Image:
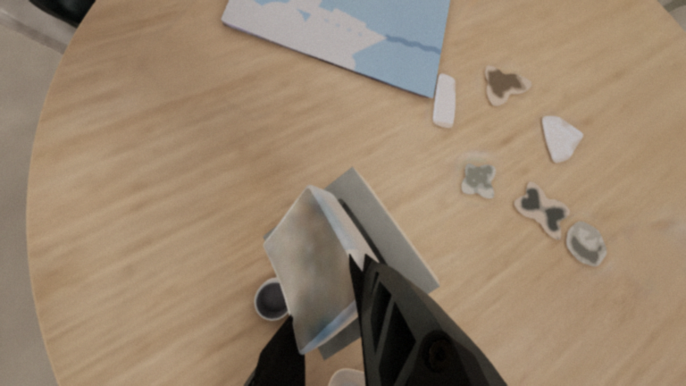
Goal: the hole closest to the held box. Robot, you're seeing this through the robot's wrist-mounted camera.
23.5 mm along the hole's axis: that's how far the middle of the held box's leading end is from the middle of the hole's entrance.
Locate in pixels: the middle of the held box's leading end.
(329, 262)

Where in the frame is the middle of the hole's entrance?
(336, 259)

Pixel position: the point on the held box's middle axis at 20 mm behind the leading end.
(304, 263)

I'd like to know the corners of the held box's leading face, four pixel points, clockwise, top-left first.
(333, 191), (397, 286), (325, 343), (282, 245)

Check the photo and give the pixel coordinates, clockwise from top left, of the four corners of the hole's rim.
(283, 240), (342, 195), (400, 282), (329, 329)

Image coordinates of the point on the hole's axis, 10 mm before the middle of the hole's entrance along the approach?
(330, 260)

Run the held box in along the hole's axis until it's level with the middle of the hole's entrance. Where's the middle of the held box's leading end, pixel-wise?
(343, 259)

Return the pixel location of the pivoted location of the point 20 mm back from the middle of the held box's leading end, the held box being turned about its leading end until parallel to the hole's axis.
(314, 265)

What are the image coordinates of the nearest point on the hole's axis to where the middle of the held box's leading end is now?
(321, 262)

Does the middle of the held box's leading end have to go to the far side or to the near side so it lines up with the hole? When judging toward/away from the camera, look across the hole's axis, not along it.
far side

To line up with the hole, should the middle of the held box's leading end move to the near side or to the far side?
far side

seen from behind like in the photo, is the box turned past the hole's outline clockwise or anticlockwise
anticlockwise

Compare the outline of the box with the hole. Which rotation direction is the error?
Counterclockwise

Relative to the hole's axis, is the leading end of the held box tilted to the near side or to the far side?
near side

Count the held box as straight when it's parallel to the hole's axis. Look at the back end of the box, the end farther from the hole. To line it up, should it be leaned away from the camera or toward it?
Toward it

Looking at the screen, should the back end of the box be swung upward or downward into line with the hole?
downward
